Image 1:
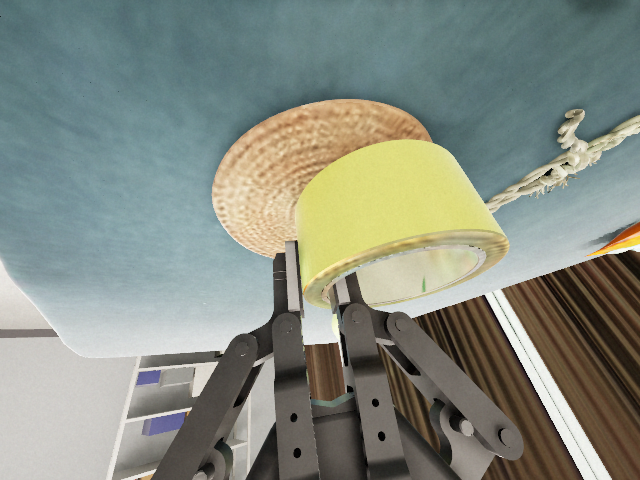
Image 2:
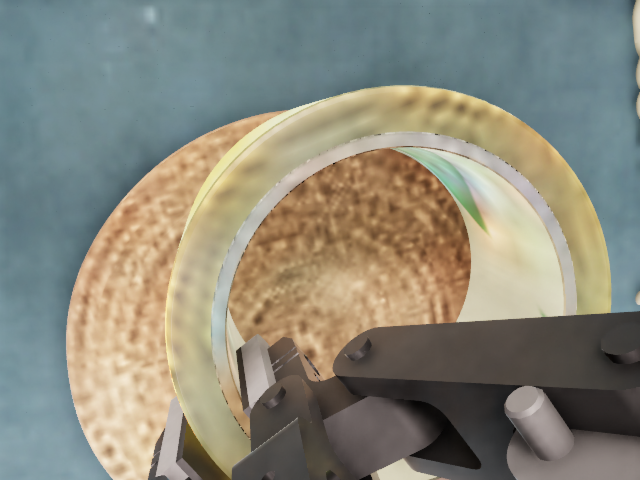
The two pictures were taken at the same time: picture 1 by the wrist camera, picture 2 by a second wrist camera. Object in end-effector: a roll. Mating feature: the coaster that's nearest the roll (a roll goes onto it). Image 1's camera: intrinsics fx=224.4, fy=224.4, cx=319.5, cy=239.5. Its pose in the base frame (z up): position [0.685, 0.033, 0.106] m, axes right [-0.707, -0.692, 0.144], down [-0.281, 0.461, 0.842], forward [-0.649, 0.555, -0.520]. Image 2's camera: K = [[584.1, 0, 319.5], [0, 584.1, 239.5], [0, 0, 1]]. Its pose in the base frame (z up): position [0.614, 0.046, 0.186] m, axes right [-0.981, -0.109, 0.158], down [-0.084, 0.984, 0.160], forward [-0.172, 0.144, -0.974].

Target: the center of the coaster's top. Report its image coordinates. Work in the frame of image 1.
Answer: (329, 213)

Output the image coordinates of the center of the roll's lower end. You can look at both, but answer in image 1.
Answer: (373, 209)

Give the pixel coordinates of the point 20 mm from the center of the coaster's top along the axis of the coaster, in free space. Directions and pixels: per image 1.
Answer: (334, 236)

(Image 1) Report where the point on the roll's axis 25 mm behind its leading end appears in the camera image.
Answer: (384, 243)

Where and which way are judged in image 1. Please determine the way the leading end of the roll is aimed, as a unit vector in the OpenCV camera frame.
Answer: [-0.14, -0.86, 0.50]

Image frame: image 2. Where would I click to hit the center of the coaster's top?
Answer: (316, 351)

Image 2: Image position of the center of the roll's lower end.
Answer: (351, 271)

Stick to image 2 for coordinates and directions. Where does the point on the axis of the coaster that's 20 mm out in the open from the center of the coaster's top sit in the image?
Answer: (326, 375)

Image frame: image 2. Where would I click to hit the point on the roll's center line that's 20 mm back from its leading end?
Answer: (368, 289)

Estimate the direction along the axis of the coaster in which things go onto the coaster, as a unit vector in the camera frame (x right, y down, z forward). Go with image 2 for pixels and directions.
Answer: [-0.16, -0.16, 0.97]

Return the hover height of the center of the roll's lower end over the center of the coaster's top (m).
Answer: 0.0145

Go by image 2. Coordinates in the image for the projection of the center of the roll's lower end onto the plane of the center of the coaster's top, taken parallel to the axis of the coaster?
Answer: (342, 262)

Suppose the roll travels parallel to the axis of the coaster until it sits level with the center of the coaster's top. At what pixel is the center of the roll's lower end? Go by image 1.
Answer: (367, 192)

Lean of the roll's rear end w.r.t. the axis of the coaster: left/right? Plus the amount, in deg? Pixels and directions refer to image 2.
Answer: 1° right

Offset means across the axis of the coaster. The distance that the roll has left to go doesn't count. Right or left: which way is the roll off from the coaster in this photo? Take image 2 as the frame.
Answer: It's off to the right.

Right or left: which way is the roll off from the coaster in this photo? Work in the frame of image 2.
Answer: It's off to the right.

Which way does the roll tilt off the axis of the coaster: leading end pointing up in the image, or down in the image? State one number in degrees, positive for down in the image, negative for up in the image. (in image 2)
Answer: -1

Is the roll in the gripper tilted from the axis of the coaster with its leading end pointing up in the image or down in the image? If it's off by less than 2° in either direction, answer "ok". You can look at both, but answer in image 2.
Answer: ok

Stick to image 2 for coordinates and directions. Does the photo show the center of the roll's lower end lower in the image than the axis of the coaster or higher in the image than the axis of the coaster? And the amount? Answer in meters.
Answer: 0.0298 m higher

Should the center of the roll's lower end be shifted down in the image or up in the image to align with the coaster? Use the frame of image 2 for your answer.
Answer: Down

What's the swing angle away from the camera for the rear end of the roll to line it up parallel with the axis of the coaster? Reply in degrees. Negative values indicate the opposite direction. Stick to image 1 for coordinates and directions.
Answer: -1
